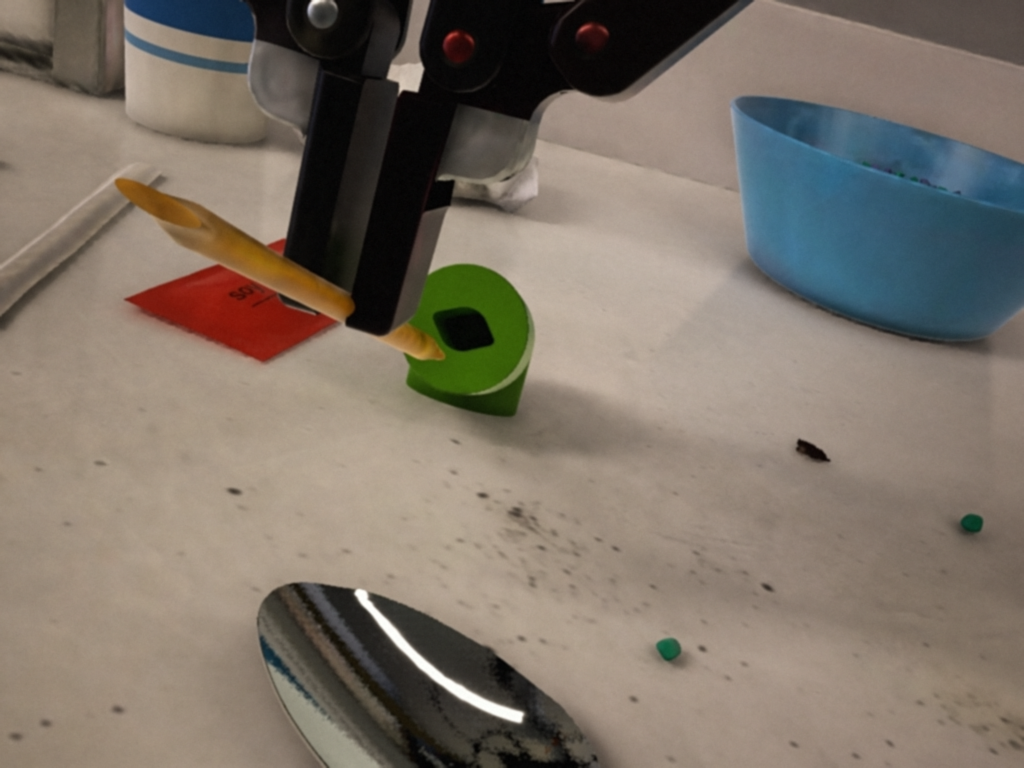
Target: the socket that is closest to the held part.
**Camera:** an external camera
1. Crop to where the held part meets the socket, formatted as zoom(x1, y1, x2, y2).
zoom(360, 270, 530, 440)
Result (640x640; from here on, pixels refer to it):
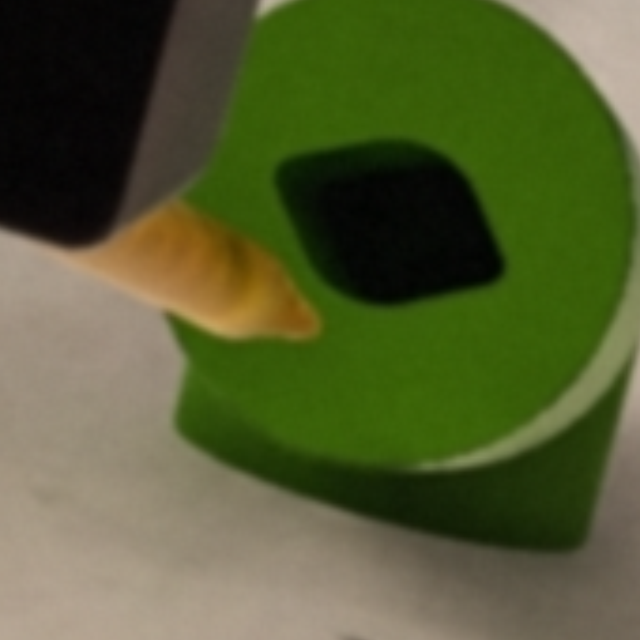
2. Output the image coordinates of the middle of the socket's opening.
(388, 220)
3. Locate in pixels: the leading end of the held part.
(257, 298)
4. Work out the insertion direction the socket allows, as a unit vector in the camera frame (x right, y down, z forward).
[0.08, 0.01, 1.00]
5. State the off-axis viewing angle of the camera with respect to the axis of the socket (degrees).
8°
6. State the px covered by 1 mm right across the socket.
14.8
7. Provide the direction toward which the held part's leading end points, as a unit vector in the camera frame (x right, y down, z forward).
[0.08, 0.05, 1.00]
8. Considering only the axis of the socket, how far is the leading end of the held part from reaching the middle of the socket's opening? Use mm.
Unclear from nearly end-on: probably 1 to 30 mm. A look from the side would settle it.
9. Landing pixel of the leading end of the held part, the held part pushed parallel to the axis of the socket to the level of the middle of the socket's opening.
(289, 308)
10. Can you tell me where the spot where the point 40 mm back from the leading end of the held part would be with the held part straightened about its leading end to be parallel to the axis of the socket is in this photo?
(141, 263)
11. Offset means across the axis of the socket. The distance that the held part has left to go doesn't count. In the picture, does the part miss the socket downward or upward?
It misses downward in the picture.
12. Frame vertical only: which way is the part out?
Toward the bottom
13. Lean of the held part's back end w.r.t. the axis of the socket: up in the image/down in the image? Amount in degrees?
up, 2°
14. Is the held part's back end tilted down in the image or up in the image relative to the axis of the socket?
up
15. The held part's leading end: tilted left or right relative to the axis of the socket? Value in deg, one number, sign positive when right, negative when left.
0
